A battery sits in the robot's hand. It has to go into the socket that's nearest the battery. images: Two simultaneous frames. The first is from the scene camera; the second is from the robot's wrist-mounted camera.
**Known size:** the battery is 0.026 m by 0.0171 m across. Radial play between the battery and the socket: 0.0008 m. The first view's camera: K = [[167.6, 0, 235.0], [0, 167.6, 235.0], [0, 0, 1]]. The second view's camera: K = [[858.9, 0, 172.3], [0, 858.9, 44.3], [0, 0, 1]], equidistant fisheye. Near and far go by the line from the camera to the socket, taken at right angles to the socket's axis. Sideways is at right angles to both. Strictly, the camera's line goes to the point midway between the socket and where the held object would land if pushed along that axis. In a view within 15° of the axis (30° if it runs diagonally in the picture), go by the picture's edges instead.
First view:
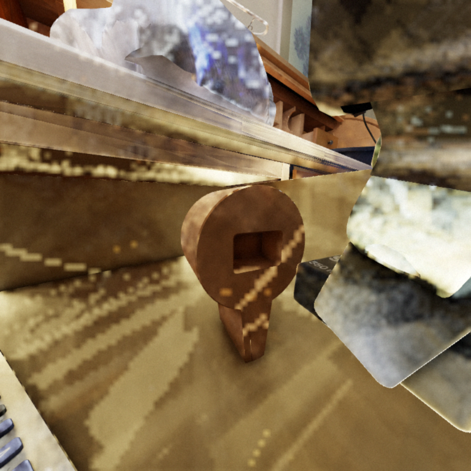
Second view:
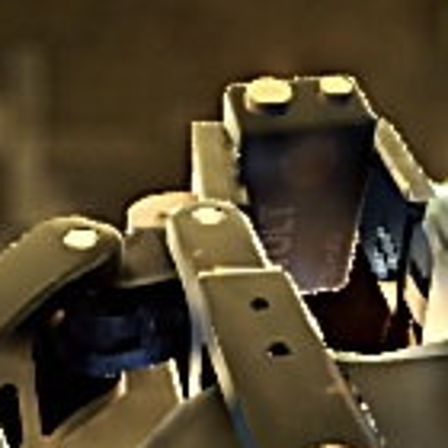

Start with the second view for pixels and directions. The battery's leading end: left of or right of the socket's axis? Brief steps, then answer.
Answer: Leading end at (280, 270), socket at (351, 338)
Gap along the axis ≈ 18.6 mm
Pushed straight in, it lands at (272, 321)
Its miss has a component of 81.0 px left
Scale that way ≈ 4.3 px/mm
Offset = 81.0 / 4.3 = 18.8 mm
Answer: left
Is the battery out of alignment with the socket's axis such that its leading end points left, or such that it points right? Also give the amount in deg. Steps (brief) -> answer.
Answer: Leading end at (280, 270)
30 mm back along its center line: (294, 163)
If it were straight, that would be at (295, 170)
The difference has a component of 2.6 px left
At about 5.13 px/mm, that's 2.6 / 5.13 = 0.5 mm
Its back end leans asin(0.5 / 30) = 1° that way, so its leading end points right
Answer: right, 1°
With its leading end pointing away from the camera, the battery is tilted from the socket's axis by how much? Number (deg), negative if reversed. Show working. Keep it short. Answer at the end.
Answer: Leading end at (280, 270)
30 mm back along its center line: (294, 163)
If it were straight, that would be at (295, 170)
The difference has a component of 6.7 px away from the camera
At about 3.5 px/mm, that's 6.7 / 3.5 = 1.9 mm
Its back end leans asin(1.9 / 30) = 4° that way, so its leading end points toward the camera
Answer: -4
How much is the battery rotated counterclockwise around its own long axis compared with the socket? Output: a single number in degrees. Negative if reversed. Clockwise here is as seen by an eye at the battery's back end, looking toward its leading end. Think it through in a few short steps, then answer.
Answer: Across its leading end, its midline runs from (221, 277) to (336, 263)
Matched to the socket, that would run from (221, 276) to (337, 263)
So it's rolled about 1° counterclockwise
Answer: +1
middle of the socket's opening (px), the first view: (259, 250)
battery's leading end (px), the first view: (315, 275)
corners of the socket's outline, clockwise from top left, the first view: (233, 233), (283, 229), (280, 265), (233, 274)
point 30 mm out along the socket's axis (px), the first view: (311, 274)
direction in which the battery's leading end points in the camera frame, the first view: [-0.42, -0.24, 0.87]
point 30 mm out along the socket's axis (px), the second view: (374, 254)
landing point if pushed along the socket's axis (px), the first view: (285, 261)
